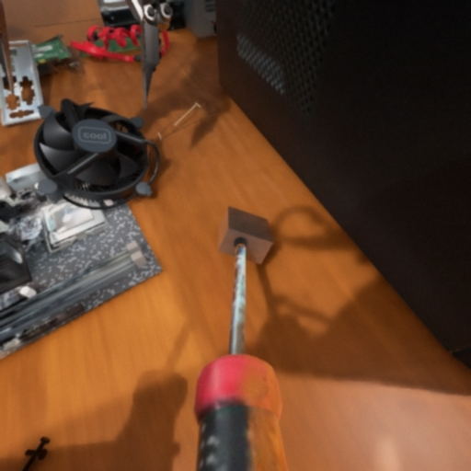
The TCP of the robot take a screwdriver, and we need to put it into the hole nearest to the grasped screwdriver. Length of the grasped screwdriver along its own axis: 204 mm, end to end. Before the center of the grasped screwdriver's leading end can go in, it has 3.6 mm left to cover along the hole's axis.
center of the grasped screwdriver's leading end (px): (240, 246)
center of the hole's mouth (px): (240, 243)
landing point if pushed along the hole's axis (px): (240, 243)
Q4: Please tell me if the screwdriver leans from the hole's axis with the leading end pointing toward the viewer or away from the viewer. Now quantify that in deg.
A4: away, 4°
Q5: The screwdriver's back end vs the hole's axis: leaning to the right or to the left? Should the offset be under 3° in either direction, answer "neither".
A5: neither
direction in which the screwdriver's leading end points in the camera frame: [-0.01, -0.49, 0.87]
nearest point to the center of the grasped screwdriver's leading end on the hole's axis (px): (241, 246)
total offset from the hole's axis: 0.4 mm
